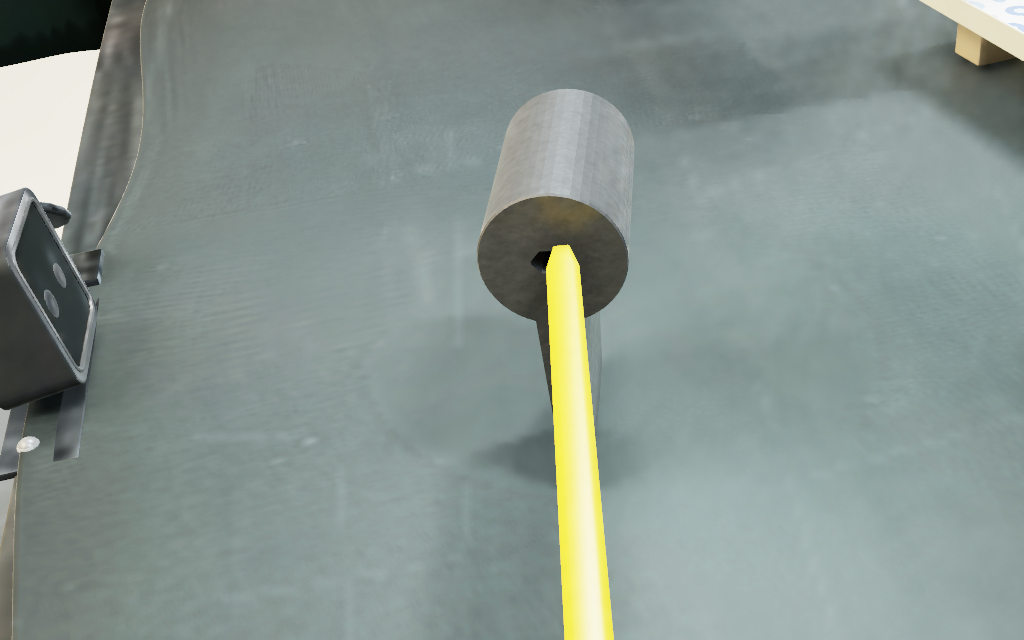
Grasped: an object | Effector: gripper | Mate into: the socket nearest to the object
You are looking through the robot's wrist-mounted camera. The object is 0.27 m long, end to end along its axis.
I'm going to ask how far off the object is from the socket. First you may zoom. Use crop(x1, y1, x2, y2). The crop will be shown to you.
crop(430, 150, 630, 350)
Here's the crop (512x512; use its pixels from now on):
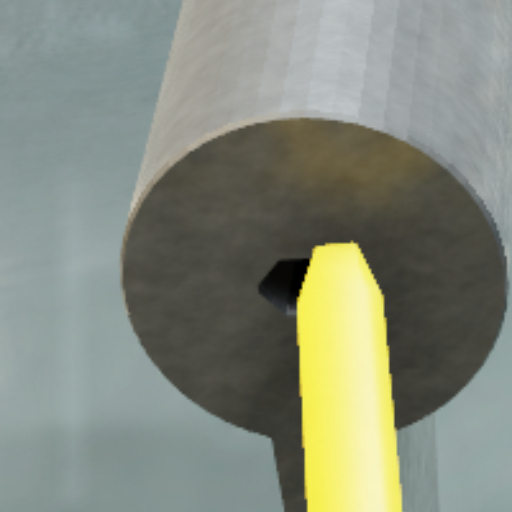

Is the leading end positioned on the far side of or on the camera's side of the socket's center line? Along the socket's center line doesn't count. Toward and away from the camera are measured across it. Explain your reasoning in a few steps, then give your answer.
Leading end at (336, 247), socket at (312, 286)
Gap along the axis ≈ 4.1 mm
Pushed straight in, it lands at (339, 220)
Its miss has a component of 69.2 px towards the camera
Scale that way ≈ 10.6 px/mm
Offset = 69.2 / 10.6 = 6.5 mm
Final answer: camera's side

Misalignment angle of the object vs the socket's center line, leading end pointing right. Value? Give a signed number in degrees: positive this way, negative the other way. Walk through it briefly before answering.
Leading end at (336, 247)
30 mm back along its center line: (351, 471)
If it were straight, that would be at (304, 466)
The difference has a component of 47.3 px right
At about 14.15 px/mm, that's 47.3 / 14.15 = 3.3 mm
Its rear end leans asin(3.3 / 30) = 6° that way, so its leading end points left
Final answer: -6

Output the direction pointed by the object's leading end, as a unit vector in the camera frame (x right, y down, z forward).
[0.00, -0.58, 0.81]
